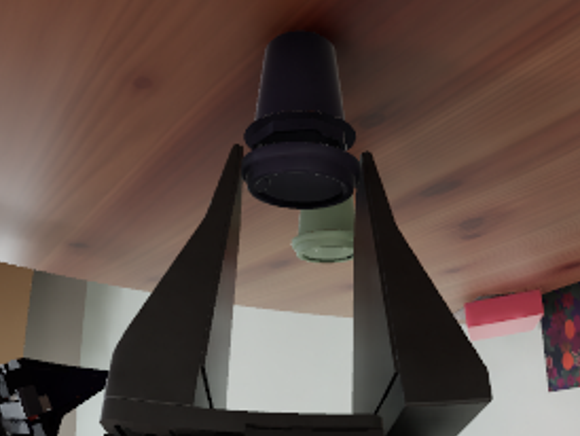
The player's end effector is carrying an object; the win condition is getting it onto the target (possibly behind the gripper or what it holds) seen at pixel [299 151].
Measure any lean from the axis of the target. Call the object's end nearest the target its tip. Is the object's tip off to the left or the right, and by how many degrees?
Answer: The right, 2°

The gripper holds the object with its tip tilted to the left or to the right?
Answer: The tip is tilted to the right.

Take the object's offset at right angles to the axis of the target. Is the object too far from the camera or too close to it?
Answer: Too close to the camera, by 7.1 mm.

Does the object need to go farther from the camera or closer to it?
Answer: Farther from the camera, by 7.1 mm.

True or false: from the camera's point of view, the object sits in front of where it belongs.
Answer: True
